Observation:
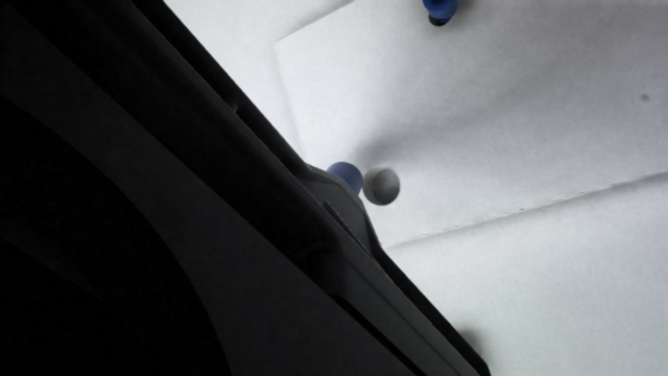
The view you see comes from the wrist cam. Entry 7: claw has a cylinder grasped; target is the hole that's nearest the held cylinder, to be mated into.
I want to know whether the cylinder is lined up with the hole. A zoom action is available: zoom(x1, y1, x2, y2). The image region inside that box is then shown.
zoom(290, 120, 420, 250)
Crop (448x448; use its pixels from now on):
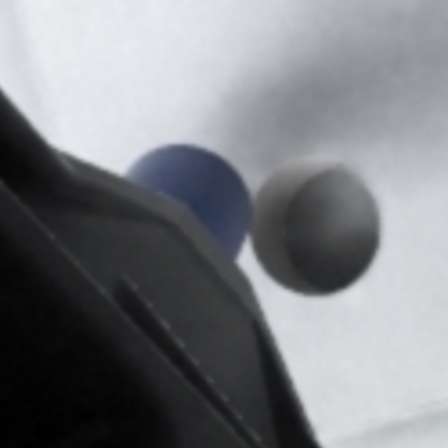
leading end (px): [183, 208]
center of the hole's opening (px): [313, 226]
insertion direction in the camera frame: [0.40, 0.02, 0.92]
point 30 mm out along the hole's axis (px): [228, 219]
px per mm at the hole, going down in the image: 8.2
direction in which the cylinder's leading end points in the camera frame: [0.20, -0.30, 0.93]
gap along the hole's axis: 14.6 mm
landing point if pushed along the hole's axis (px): [227, 212]
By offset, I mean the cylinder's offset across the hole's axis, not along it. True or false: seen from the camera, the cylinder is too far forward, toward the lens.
False
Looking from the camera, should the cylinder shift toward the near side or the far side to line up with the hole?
Near side
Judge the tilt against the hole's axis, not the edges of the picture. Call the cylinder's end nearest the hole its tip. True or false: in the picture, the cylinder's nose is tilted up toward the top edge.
True
